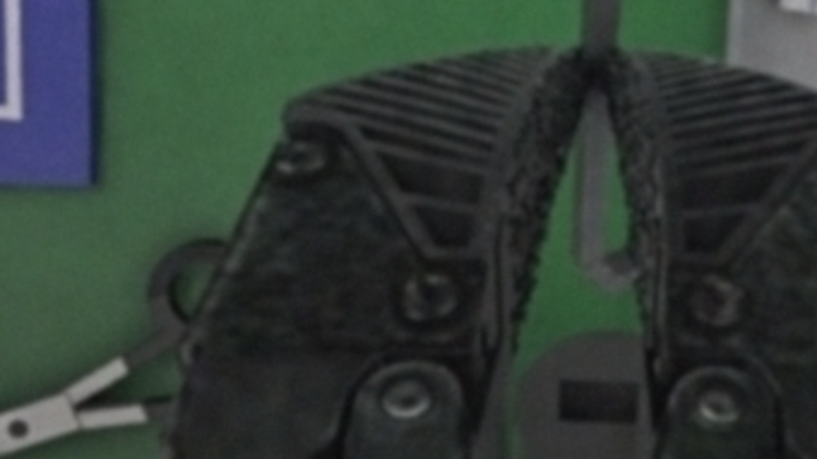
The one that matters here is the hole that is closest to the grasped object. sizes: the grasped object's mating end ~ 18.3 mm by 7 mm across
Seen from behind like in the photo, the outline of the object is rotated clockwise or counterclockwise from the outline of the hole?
counterclockwise

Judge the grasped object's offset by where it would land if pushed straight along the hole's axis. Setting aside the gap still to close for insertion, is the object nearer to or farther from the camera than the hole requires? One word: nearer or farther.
farther

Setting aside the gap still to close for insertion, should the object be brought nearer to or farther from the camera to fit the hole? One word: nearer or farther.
nearer

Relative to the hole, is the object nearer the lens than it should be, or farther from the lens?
Farther

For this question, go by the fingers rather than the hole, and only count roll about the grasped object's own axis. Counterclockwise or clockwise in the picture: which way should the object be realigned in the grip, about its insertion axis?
clockwise
